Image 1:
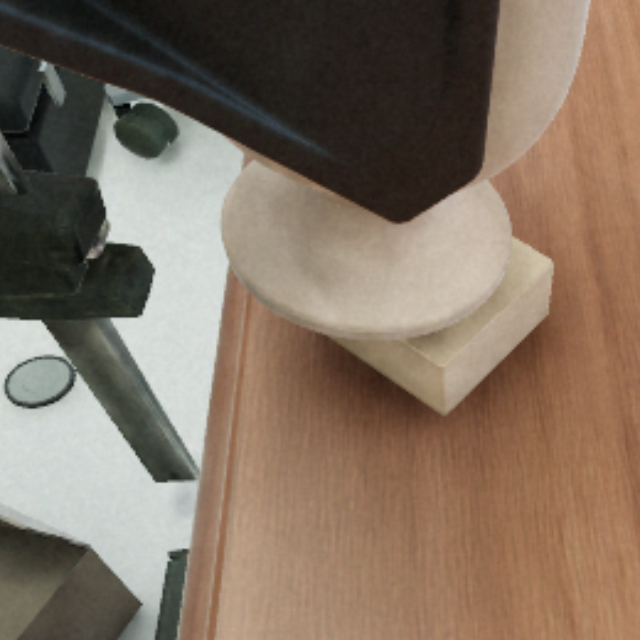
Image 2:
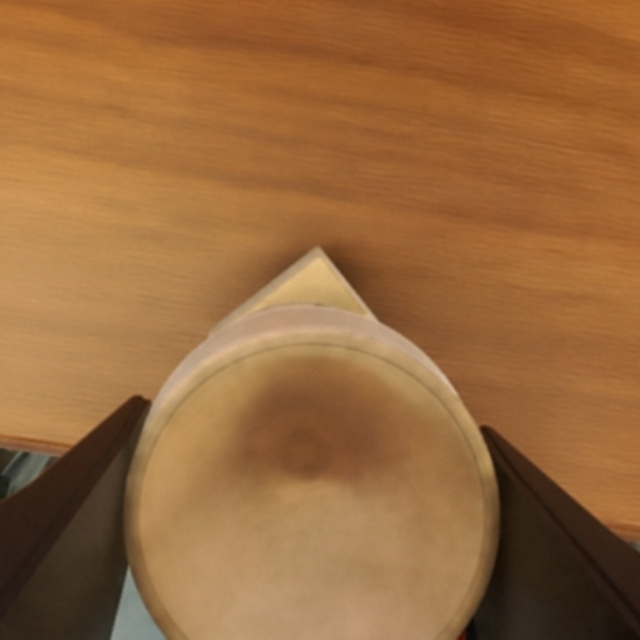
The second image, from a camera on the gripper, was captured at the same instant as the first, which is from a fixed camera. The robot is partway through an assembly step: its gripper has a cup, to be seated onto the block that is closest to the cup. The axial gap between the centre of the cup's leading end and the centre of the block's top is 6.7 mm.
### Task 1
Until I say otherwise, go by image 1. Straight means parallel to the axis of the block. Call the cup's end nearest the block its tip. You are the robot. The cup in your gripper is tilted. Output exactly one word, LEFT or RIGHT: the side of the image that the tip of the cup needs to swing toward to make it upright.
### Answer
RIGHT

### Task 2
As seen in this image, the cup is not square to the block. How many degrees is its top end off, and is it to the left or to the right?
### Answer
5 degrees, to the right
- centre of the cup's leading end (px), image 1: (374, 236)
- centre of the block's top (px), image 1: (432, 265)
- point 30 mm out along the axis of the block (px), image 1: (425, 118)
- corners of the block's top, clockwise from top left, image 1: (296, 269), (423, 177), (557, 261), (442, 368)
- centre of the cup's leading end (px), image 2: (299, 411)
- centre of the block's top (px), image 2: (306, 358)
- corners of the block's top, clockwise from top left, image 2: (201, 346), (320, 253), (412, 370), (293, 460)
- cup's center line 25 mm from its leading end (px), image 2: (303, 448)
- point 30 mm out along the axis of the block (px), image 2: (309, 407)
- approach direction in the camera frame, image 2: [0.02, -0.09, 1.00]
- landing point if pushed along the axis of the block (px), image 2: (299, 400)
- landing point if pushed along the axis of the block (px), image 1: (377, 265)

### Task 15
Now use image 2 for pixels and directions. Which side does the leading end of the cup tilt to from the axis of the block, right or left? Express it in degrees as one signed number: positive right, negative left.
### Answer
-1

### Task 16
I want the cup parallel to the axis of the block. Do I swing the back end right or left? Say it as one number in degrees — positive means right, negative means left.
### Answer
-1
